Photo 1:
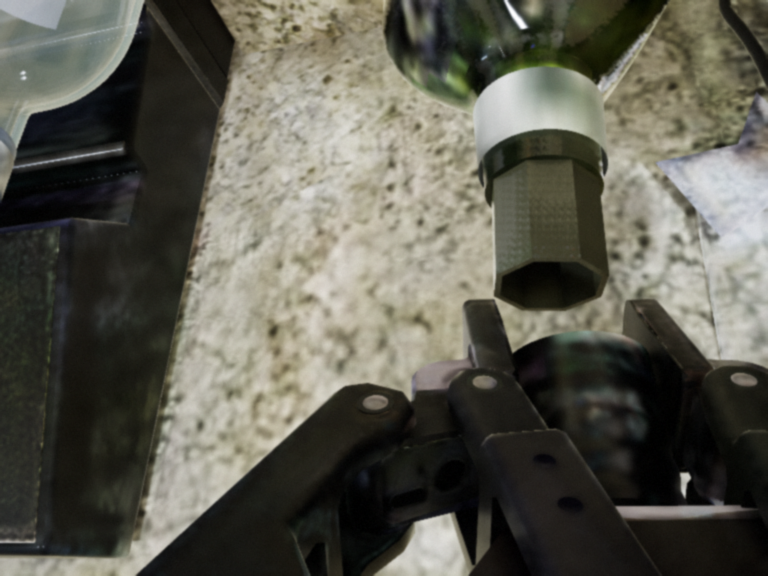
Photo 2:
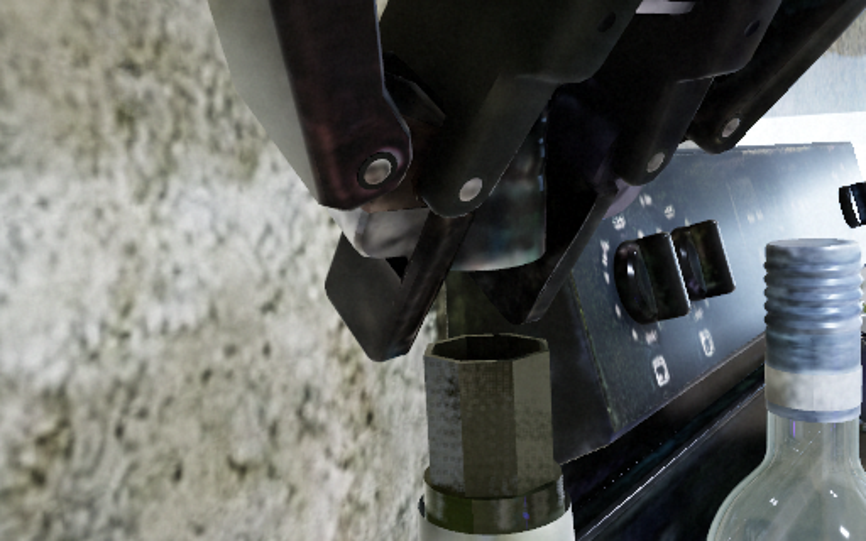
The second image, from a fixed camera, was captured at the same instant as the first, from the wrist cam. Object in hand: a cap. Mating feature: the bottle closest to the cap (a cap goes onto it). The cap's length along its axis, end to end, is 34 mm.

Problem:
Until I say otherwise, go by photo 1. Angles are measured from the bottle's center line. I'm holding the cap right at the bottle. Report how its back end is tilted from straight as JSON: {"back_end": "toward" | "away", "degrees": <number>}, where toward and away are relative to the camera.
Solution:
{"back_end": "toward", "degrees": 8.0}
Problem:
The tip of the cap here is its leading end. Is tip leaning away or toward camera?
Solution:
away
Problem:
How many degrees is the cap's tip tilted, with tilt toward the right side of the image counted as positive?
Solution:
-4.8°
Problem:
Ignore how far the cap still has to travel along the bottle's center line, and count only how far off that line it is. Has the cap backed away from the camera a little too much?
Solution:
Yes
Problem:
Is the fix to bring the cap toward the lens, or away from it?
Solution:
Toward the lens, 1.5 mm.
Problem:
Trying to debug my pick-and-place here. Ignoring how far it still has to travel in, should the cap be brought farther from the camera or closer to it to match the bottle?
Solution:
Closer
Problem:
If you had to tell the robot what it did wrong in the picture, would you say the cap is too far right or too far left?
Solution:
I'd say it's too far right.
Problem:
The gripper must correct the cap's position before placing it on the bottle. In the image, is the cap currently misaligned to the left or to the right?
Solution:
To the right
